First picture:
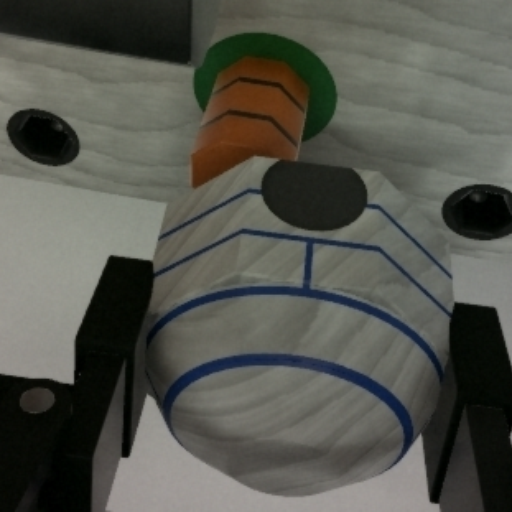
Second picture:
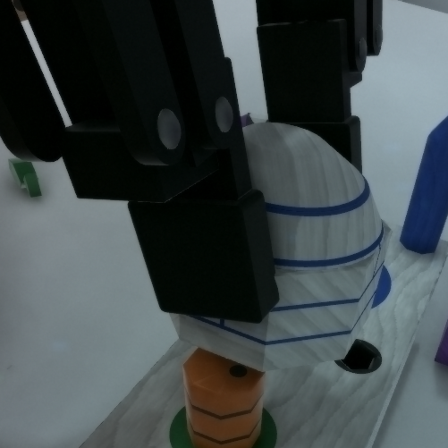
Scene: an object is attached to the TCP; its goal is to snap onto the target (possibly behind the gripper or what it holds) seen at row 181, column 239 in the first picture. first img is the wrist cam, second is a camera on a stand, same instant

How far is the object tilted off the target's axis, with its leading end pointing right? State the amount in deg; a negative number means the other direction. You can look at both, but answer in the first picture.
-4

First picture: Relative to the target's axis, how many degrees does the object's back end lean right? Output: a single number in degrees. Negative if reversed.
4

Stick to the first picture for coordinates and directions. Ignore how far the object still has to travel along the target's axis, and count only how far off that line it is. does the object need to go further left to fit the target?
yes

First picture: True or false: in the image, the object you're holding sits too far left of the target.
False

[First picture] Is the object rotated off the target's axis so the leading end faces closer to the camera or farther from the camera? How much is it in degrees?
0 degrees

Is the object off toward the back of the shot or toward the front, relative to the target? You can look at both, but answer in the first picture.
Toward the back

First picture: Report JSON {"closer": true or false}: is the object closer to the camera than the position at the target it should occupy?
{"closer": false}

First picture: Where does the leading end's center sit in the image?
[301, 259]

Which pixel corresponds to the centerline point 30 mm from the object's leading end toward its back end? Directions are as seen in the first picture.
[282, 462]

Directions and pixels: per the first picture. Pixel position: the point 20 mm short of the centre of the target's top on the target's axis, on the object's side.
[210, 289]

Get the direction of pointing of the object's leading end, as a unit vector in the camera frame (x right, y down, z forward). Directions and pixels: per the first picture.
[0.12, -0.65, 0.75]

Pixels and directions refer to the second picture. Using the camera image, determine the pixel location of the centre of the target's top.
[224, 365]

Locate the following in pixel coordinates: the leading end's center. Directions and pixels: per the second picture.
[267, 304]

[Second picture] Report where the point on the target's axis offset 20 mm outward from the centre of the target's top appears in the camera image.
[224, 279]

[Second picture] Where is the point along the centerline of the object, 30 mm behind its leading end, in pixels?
[285, 143]

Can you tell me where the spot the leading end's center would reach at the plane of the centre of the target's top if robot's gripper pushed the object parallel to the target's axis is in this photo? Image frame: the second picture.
[264, 340]

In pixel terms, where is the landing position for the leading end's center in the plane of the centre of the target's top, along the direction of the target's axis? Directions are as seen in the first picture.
[309, 211]

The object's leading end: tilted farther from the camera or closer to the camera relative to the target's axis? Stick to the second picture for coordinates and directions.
Closer
